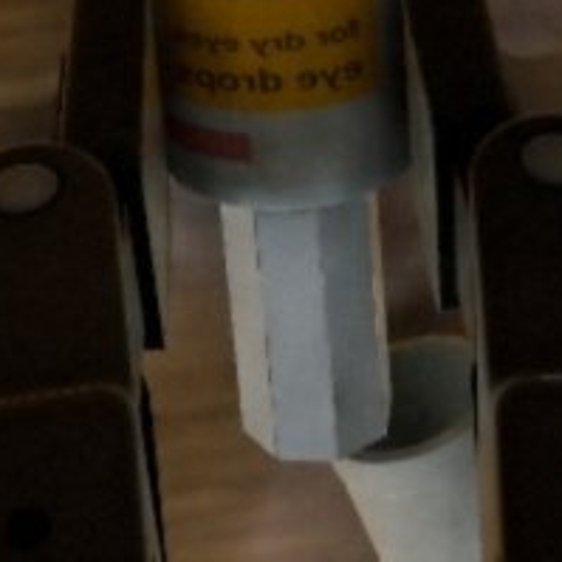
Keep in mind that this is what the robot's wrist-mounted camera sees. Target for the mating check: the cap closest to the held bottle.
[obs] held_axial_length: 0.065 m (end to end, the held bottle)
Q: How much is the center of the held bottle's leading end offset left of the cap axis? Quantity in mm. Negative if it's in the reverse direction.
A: 9.0
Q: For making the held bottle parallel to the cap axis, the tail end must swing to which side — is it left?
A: yes
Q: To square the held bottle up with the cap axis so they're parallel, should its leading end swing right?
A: yes
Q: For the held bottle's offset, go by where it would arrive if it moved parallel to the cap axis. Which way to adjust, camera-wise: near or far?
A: Far.
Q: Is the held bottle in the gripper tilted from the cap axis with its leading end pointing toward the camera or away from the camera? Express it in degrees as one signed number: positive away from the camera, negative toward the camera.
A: 3
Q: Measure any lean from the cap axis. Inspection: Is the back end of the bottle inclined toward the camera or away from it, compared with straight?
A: The back end is inclined 3° toward the camera.
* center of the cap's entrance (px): (406, 394)
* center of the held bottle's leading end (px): (318, 414)
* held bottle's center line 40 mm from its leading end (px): (285, 41)
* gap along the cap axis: 4.5 mm
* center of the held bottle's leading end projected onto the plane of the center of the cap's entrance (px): (333, 450)
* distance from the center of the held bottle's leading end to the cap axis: 9.7 mm
